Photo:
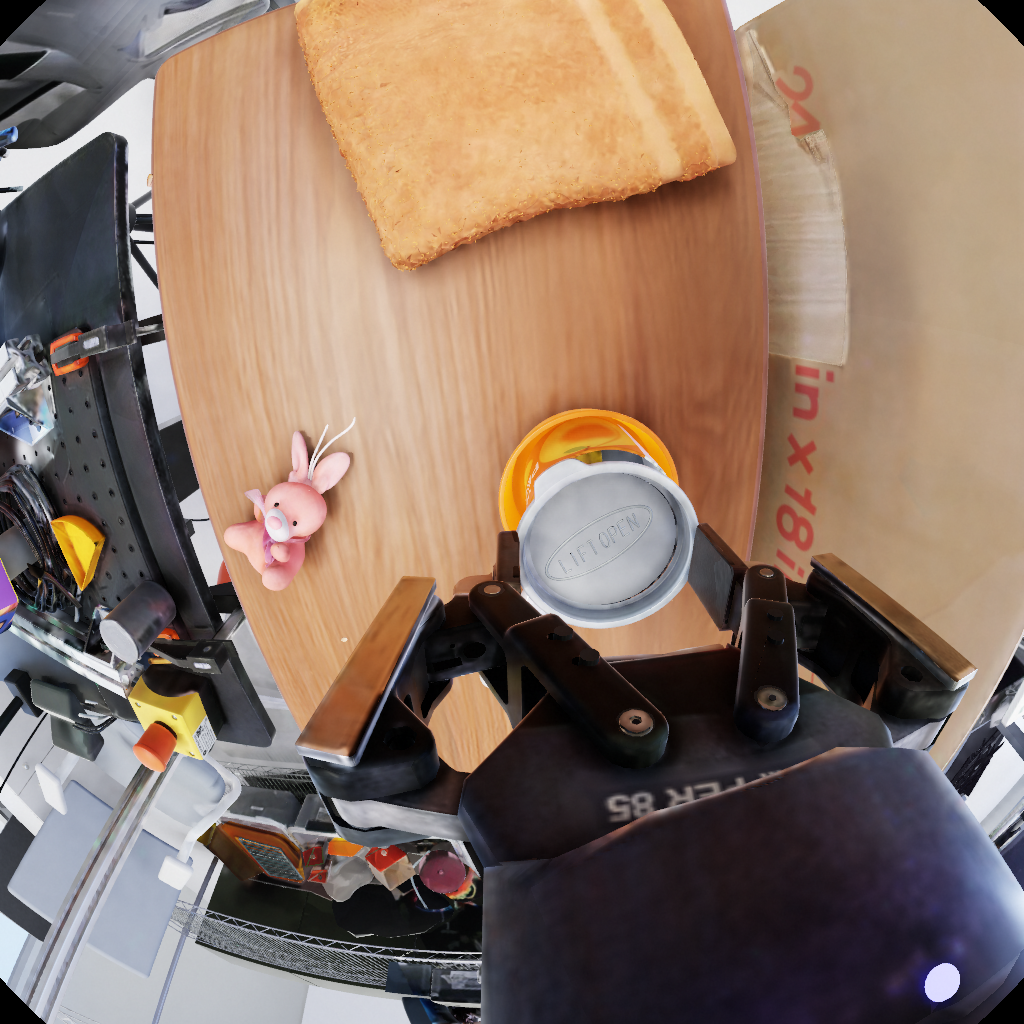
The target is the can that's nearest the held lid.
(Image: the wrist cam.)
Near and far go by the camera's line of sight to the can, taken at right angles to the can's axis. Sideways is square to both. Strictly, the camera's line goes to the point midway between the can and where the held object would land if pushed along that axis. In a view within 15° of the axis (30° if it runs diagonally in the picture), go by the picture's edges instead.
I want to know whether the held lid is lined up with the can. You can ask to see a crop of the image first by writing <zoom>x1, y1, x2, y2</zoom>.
<zoom>390, 350, 680, 640</zoom>
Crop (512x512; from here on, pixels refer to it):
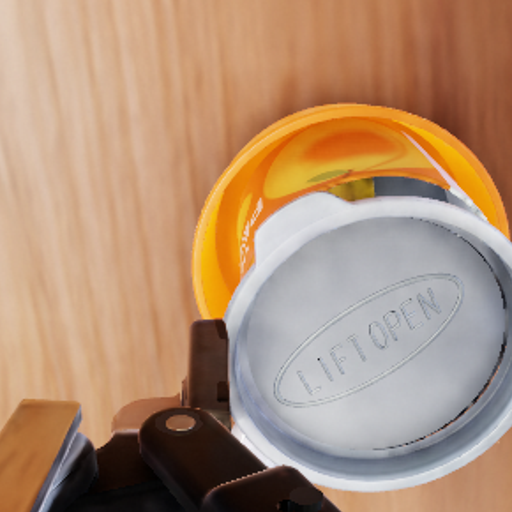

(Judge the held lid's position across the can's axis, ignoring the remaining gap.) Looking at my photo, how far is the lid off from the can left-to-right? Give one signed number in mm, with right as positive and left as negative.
-3.0 mm

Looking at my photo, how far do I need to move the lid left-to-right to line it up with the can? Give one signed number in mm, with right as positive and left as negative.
+3.0 mm

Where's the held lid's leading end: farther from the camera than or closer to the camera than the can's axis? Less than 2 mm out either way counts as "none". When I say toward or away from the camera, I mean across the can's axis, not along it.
closer

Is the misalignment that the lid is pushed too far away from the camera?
No

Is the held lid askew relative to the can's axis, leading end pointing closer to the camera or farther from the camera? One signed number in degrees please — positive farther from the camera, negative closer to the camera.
-1
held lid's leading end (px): (379, 338)
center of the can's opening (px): (378, 299)
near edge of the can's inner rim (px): (330, 184)
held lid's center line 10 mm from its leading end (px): (388, 362)
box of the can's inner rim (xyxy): [250, 176, 501, 410]
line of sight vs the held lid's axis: 30 deg
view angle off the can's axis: 27 deg
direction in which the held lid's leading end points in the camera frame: [-0.01, -0.42, 0.91]
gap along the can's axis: 0.0276 m
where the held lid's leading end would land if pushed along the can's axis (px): (358, 284)
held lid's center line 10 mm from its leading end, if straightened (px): (388, 362)
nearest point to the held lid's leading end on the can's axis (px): (401, 355)
